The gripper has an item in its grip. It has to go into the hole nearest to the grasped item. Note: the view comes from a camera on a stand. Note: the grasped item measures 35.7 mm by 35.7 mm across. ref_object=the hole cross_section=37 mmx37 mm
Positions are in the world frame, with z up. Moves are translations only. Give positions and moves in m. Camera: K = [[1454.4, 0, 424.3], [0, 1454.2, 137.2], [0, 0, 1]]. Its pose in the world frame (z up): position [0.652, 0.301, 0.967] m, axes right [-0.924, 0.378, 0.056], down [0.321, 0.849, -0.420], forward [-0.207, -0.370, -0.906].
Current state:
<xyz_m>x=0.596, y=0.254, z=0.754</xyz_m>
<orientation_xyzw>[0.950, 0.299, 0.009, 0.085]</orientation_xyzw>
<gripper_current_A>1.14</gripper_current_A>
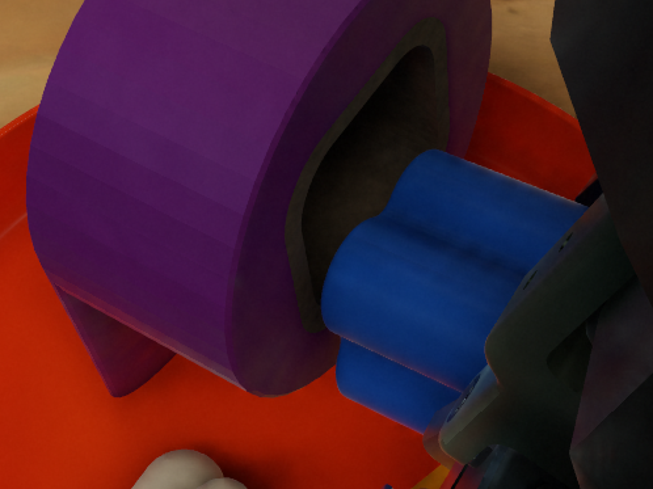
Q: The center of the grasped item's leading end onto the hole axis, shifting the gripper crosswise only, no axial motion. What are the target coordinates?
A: x=0.592, y=0.247, z=0.769
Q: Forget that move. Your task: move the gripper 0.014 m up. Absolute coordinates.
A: x=0.596, y=0.254, z=0.768
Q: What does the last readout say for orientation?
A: [0.950, 0.299, 0.009, 0.085]
